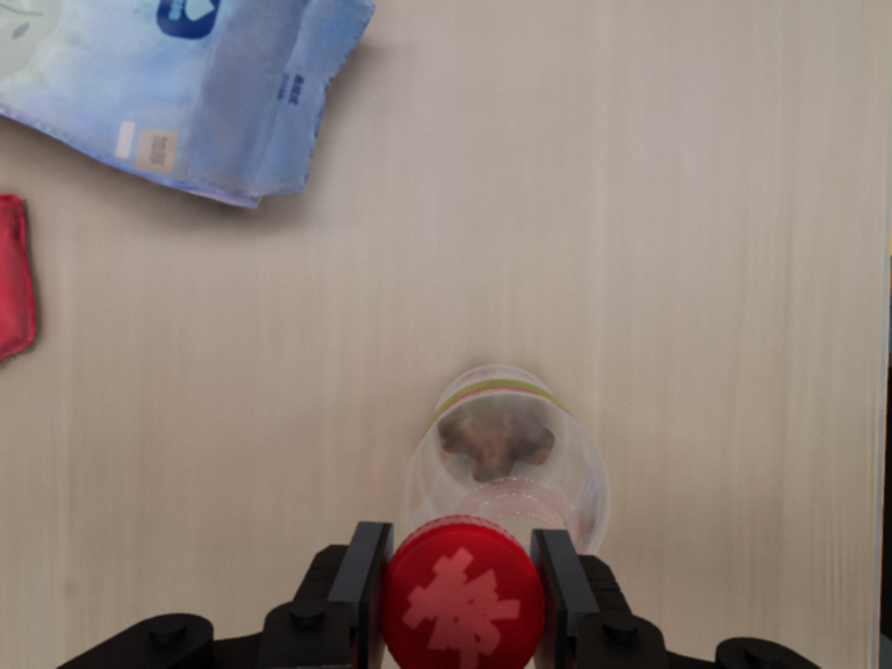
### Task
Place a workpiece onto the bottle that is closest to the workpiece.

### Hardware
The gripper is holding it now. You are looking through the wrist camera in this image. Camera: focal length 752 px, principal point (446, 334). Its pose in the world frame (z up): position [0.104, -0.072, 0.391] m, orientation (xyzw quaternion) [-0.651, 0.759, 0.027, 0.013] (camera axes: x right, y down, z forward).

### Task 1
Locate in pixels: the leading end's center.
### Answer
(460, 593)

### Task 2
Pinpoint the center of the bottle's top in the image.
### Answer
(518, 570)

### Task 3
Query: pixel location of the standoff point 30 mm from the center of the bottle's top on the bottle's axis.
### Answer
(525, 629)

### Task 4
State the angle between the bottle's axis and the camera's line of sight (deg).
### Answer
19

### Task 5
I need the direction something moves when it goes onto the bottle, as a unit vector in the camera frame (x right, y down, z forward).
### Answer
[0.05, -0.02, 1.00]

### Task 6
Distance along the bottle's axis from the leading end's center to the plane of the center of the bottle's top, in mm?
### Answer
15.0 mm

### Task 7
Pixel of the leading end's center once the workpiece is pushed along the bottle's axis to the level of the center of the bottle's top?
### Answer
(463, 567)

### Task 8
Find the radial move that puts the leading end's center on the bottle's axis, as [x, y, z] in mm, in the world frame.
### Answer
[-2.2, -11.4, 0.0]

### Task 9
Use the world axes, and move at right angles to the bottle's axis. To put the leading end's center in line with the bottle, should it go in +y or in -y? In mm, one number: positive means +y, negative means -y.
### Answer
-11.4

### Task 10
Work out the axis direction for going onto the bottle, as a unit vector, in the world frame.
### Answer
[0.00, 0.00, -1.00]

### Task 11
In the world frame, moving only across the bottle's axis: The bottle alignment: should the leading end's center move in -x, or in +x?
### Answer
-x

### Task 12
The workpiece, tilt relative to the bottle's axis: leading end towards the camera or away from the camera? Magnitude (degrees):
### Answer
10 degrees away

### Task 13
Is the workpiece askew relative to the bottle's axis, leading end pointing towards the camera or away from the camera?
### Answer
Away

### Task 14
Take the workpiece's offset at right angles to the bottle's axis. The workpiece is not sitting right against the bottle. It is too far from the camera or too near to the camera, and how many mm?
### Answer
Too near to the camera, by 0.6 mm.

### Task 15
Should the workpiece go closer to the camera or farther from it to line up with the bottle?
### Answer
Farther

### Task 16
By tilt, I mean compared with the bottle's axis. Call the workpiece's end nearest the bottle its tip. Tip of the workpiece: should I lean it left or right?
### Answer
Right.

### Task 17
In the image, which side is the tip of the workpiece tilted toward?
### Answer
Left

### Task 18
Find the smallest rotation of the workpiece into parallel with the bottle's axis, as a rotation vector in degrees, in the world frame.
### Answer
[-4, -10, 0]

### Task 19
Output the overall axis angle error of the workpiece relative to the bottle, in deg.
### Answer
10
